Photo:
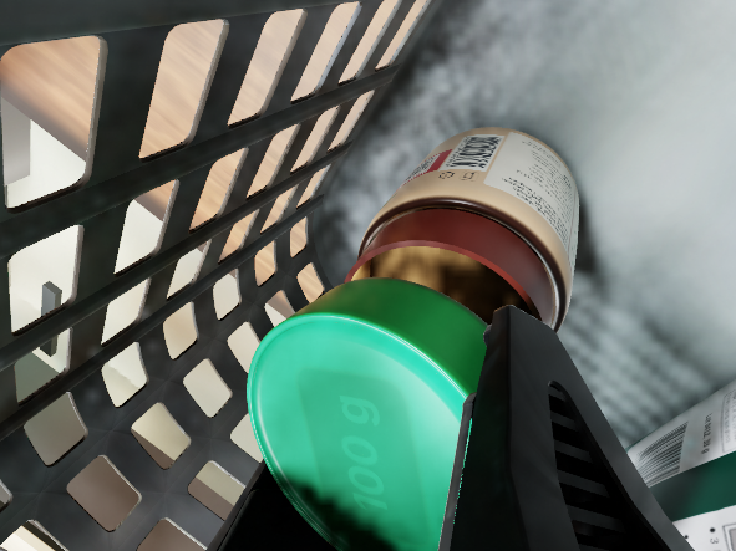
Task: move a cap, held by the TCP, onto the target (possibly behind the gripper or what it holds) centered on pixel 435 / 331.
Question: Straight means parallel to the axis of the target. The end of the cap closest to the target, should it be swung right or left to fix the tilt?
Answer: It should be swung left.
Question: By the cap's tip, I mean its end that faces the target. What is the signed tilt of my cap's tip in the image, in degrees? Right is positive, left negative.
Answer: 12°
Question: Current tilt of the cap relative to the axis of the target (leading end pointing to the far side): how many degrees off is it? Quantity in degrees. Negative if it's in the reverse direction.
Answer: 10
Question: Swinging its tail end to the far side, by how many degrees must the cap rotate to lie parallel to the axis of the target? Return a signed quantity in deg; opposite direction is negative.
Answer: 10
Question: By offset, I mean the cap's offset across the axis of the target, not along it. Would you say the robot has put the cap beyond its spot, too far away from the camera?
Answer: Yes
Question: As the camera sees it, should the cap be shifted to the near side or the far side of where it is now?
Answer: the near side
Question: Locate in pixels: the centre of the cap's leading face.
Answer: (403, 406)
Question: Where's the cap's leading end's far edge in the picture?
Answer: (363, 485)
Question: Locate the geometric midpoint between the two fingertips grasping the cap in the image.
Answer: (388, 387)
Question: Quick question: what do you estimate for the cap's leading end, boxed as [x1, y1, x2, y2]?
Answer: [296, 276, 546, 526]
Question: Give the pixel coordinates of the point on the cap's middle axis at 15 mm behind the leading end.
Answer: (371, 443)
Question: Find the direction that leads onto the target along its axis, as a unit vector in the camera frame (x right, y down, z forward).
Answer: [0.40, -0.54, 0.74]
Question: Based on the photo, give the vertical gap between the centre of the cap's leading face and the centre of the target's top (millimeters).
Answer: 25.8 mm
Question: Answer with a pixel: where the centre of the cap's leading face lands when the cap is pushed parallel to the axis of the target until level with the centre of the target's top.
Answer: (433, 338)
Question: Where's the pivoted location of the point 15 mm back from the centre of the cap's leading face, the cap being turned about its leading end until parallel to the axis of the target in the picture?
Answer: (380, 458)
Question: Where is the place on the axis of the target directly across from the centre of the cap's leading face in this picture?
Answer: (404, 399)
